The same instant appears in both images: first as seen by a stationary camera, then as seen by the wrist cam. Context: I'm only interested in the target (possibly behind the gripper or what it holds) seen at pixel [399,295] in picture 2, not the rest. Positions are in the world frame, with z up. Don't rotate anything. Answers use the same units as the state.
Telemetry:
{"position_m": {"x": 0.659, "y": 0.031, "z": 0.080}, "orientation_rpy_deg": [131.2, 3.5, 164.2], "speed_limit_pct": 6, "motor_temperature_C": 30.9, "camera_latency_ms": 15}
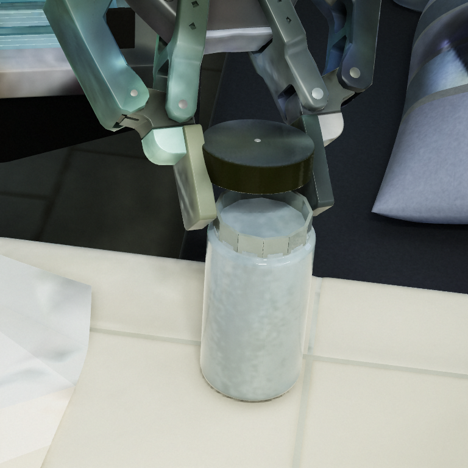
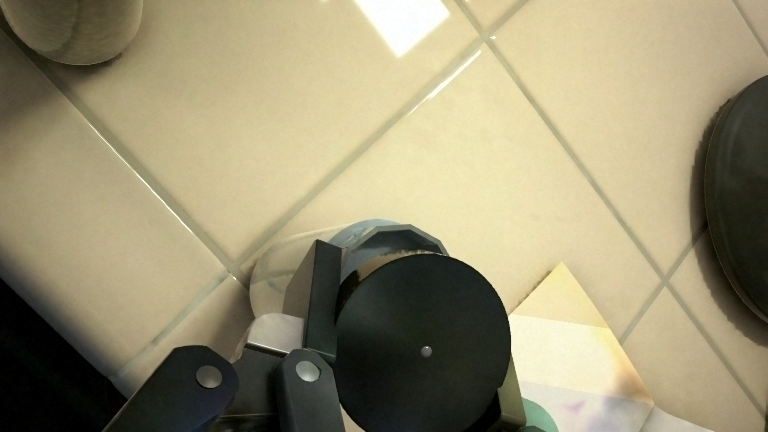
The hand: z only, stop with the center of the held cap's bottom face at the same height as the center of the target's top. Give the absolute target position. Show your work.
Now at {"x": 0.659, "y": 0.031, "z": 0.080}
Move by {"x": 0.000, "y": 0.000, "z": -0.012}
x: 0.659 + 0.000 = 0.659
y: 0.031 + 0.000 = 0.031
z: 0.080 - 0.012 = 0.068
Answer: {"x": 0.659, "y": 0.031, "z": 0.068}
